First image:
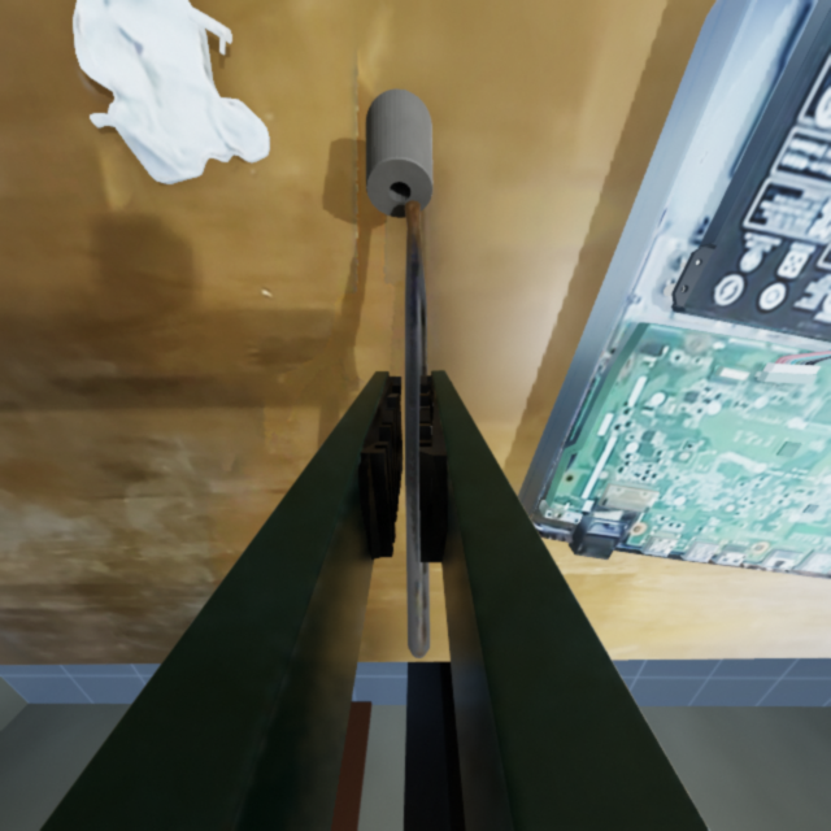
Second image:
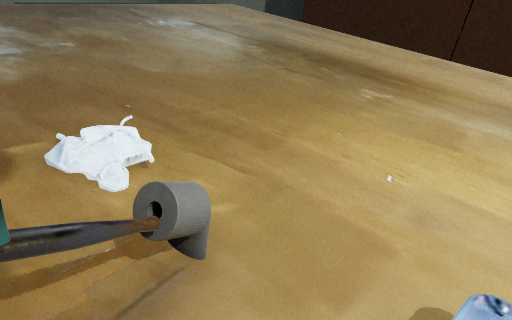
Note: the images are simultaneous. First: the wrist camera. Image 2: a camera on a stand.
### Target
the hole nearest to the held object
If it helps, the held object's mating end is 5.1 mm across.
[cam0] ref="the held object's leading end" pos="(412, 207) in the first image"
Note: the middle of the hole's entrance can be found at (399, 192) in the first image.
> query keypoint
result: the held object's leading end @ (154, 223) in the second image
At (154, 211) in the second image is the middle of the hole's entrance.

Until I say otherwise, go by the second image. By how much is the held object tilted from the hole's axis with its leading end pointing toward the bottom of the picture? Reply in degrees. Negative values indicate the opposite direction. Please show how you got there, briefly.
Leading end at (154, 223)
30 mm back along its center line: (76, 234)
If it were straight, that would be at (77, 232)
The difference has a component of 2.3 px toward the bottom of the picture
At about 3.75 px/mm, that's 2.3 / 3.75 = 0.6 mm
Its back end leans asin(0.6 / 30) = 1° that way, so its leading end points toward the top of the picture
So: -1

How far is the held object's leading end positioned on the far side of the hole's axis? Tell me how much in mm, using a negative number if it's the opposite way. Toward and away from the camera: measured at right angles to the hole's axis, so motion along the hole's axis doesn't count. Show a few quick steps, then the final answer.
The second image: leading end at (154, 223), hole at (154, 211)
The first image: leading end at (412, 207), hole at (399, 192)
Let g be the gap along the axis, d the offset away from the second image's camera, and s the offset downward in the second image
s ≈ 4.1 mm
In the second image it looks 0.2 mm out along the axis: 0.67 g + 0.74 d - 0.02 s = 0.2
In the first image it looks 4.1 mm across the axis (right is positive): -0.83 d + 0.56 s = 4.1
Solving: g = 2.8 mm, d = -2.2 mm
So: -2.2

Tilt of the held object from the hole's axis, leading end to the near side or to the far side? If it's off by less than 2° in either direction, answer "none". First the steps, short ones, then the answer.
Leading end at (154, 223)
30 mm back along its center line: (76, 234)
If it were straight, that would be at (77, 232)
The difference has a component of 0.8 px to the far side
At about 2.52 px/mm, that's 0.8 / 2.52 = 0.3 mm
Its back end leans asin(0.3 / 30) = 1° that way, so its leading end points to the near side
So: none

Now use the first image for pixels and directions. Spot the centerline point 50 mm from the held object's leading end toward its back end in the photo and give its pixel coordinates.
(414, 362)

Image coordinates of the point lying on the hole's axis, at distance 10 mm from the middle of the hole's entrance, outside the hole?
(400, 223)

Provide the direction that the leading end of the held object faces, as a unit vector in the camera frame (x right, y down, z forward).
[-0.01, -1.00, 0.01]

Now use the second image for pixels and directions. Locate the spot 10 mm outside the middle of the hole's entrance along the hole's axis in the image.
(133, 212)

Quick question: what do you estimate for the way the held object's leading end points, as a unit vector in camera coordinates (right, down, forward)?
[0.47, 0.04, 0.88]

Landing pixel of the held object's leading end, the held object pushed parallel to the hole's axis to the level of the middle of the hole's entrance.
(160, 222)

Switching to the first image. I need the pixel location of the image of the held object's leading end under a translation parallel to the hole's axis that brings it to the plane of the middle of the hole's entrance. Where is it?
(412, 198)

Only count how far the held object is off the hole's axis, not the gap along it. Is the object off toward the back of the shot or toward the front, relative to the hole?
Toward the back

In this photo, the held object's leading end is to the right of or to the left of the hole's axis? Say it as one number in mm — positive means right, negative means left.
4.0

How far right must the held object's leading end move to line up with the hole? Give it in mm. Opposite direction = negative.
-4.0
